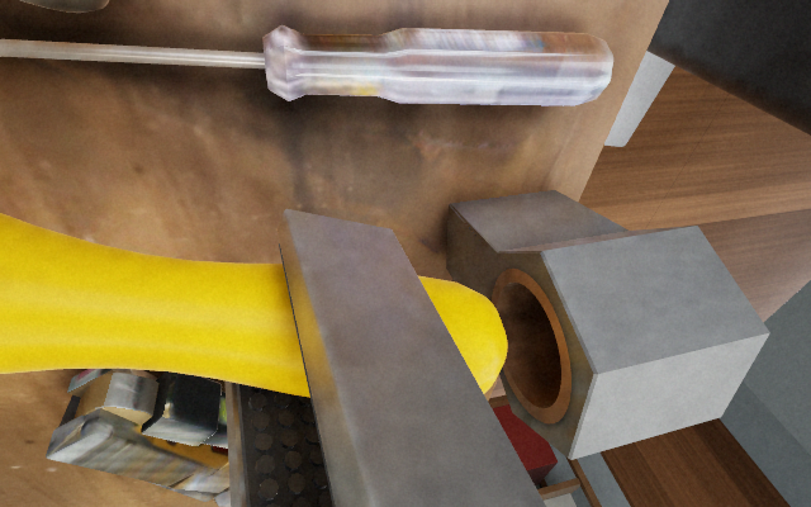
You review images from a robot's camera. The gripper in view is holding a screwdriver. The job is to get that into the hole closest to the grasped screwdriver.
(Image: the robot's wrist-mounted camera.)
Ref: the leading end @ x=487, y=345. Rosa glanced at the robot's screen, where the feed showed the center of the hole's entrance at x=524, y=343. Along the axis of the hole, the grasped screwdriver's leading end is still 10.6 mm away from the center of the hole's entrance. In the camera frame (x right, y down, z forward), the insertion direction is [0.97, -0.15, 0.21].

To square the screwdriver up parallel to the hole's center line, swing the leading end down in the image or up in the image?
Up
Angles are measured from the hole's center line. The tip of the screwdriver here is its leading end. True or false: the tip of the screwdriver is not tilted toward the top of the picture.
True
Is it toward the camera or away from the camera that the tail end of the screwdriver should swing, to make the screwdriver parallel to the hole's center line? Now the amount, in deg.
24° away
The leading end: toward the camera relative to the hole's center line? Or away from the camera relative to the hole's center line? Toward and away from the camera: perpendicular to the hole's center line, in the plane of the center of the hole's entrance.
Toward
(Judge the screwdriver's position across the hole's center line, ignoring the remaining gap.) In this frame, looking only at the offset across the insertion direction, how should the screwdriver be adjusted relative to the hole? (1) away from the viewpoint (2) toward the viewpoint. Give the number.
1
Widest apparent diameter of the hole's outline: 131 px
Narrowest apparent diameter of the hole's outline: 55 px
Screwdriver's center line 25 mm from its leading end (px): x=402, y=338
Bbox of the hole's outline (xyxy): [496, 282, 561, 408]
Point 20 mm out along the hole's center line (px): x=451, y=359
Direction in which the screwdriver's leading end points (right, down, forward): [0.85, 0.18, 0.50]
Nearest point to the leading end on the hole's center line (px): x=486, y=351
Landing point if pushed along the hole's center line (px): x=525, y=337
